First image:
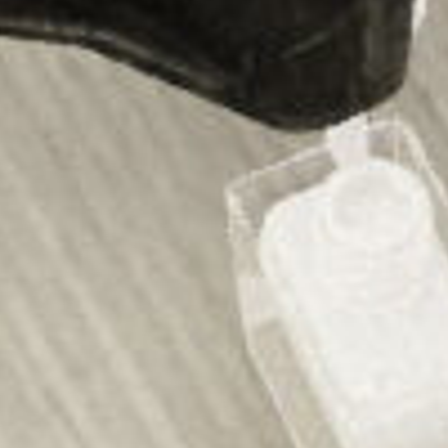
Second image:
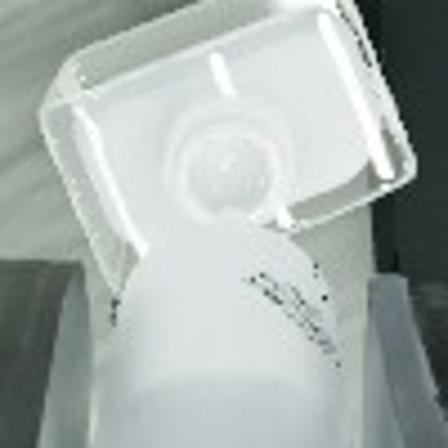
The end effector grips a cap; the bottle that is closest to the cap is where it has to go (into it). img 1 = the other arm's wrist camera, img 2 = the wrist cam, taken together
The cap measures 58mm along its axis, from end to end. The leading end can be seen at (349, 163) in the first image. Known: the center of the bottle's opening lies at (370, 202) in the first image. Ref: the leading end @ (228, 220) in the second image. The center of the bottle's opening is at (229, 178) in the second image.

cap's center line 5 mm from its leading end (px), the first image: (347, 135)
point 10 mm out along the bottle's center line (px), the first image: (369, 147)
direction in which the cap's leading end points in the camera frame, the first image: [0.13, 0.35, 0.93]
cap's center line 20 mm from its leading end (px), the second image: (226, 294)
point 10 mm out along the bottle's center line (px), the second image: (230, 206)
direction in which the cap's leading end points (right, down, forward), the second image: [-0.03, -0.15, 0.99]
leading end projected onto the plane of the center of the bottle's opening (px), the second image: (228, 200)
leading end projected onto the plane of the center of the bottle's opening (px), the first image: (350, 202)
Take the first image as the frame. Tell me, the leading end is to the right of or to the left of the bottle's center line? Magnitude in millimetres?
left, 2.0 mm
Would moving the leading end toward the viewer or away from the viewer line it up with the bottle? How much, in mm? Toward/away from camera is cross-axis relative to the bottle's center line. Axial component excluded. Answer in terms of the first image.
toward, 0.1 mm
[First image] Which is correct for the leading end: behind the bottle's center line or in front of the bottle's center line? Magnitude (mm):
behind, 0.1 mm
